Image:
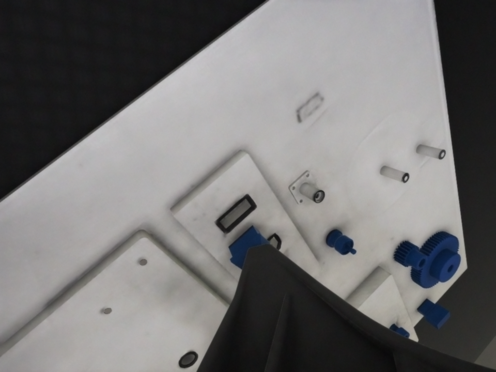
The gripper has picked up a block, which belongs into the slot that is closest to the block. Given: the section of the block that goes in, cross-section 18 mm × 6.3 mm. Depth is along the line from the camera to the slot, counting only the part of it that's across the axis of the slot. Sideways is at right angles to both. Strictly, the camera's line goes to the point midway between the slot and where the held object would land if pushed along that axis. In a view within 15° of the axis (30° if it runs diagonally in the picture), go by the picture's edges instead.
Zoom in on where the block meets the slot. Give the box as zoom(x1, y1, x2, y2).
zoom(170, 160, 280, 270)
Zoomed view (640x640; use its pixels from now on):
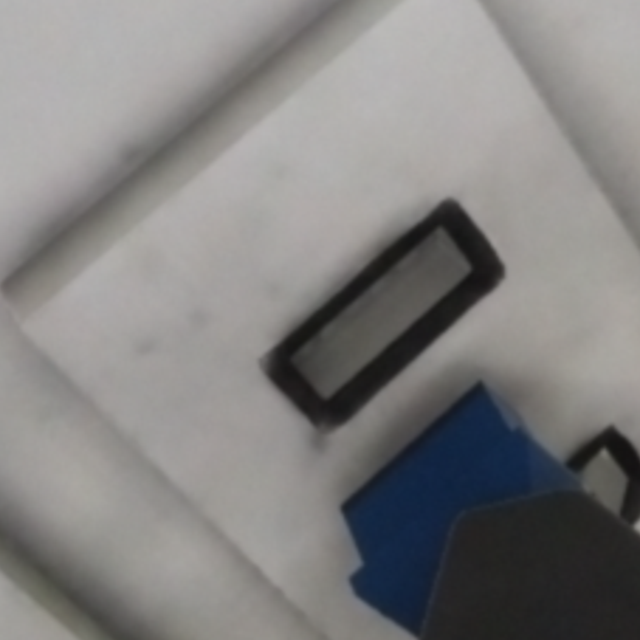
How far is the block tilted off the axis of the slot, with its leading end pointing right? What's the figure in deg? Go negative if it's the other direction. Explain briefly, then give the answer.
Leading end at x=429, y=460
10 mm back along its center line: x=463, y=526
If it were straight, that would be at x=480, y=514
The difference has a component of 20.5 px left
At about 11.29 px/mm, that's 20.5 / 11.29 = 1.8 mm
Its tail end leans asin(1.8 / 10) = 10° that way, so its leading end points right
Answer: +10
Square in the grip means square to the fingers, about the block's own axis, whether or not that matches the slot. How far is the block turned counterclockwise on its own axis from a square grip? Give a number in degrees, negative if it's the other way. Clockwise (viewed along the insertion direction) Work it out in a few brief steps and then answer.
Across its leading end, its midline runs from x=360, y=522 to x=500, y=397
Square in the fingers, that would run from x=352, y=515 to x=507, y=404
So it's rolled about 8° counterclockwise
Answer: +8
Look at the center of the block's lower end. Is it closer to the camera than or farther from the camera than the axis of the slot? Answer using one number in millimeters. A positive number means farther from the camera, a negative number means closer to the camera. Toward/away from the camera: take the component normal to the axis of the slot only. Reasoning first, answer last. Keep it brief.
Leading end at x=429, y=460, slot at x=384, y=314
Gap along the axis ≈ 7.5 mm
Pushed straight in, it lands at x=395, y=423
Its miss has a component of 84.5 px farther from the camera
Scale that way ≈ 8.18 px/mm
Offset = 84.5 / 8.18 = 10.3 mm
Answer: +10.3
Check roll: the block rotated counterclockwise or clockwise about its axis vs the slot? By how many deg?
9° counterclockwise
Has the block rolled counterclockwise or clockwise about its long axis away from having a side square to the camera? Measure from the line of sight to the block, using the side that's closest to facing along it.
counterclockwise
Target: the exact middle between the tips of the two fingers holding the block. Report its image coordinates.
x=551, y=537
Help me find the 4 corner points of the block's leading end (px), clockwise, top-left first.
x=338, y=506, x=480, y=379, x=519, y=414, x=380, y=538
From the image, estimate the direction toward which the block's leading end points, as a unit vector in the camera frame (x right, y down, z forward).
[-0.31, -0.44, 0.84]
